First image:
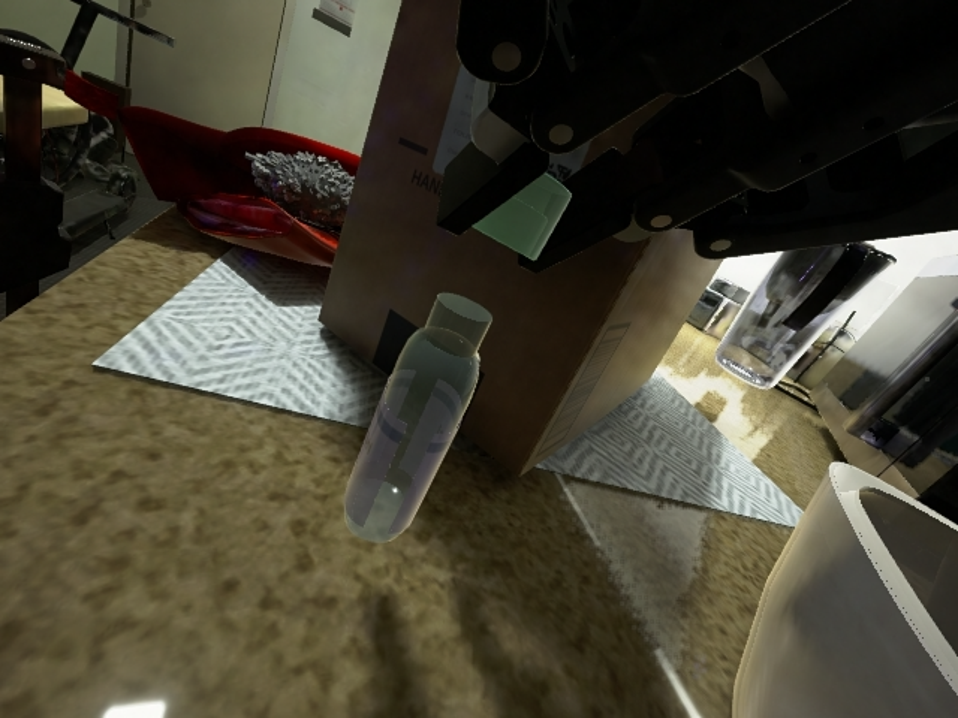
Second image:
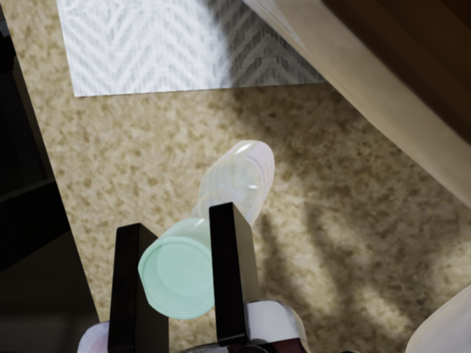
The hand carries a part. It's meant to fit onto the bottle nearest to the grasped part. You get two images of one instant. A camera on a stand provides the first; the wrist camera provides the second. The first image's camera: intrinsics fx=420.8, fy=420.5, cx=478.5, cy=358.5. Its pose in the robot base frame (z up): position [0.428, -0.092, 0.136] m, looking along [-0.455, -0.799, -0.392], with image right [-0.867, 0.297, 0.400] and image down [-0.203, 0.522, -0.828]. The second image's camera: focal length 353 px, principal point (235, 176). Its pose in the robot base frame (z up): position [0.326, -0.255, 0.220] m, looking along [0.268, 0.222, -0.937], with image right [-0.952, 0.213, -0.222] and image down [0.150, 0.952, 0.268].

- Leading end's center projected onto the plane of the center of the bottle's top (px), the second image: (215, 225)
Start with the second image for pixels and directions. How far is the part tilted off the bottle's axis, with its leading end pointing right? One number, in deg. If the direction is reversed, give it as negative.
-5
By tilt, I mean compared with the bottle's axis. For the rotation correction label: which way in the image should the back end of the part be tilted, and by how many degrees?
Left, 5°
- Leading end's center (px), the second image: (196, 252)
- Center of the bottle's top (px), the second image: (212, 222)
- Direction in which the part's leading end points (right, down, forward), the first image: [-0.47, 0.85, 0.26]
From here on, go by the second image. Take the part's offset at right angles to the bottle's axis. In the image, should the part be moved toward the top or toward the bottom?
Top
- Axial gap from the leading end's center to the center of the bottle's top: 23 mm
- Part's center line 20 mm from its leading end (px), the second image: (179, 278)
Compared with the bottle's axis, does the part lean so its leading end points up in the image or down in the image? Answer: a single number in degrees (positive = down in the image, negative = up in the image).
7
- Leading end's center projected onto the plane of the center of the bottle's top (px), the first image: (468, 309)
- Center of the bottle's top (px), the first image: (465, 306)
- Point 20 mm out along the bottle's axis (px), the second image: (196, 244)
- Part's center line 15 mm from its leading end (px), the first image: (524, 193)
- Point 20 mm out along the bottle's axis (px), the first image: (491, 248)
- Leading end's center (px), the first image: (499, 241)
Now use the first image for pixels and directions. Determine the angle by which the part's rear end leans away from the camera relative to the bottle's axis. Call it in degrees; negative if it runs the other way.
8
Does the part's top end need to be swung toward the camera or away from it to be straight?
The top end needs to be swung toward the camera.
